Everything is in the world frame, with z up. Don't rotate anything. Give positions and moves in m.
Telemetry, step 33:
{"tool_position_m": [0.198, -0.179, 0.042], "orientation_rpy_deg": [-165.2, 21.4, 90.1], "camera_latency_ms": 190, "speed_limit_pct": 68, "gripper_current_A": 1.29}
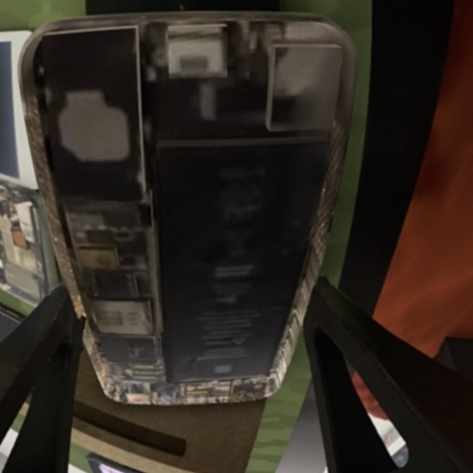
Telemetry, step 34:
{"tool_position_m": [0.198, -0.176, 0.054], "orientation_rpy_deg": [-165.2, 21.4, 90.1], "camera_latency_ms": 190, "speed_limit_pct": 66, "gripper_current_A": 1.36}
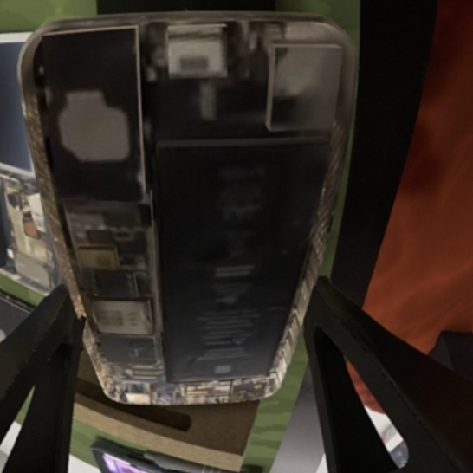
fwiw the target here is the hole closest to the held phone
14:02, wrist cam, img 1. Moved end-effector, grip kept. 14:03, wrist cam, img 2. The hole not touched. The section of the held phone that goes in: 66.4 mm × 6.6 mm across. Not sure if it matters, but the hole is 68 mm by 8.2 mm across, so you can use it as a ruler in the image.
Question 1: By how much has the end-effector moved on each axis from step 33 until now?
[0.000, 0.003, 0.012]
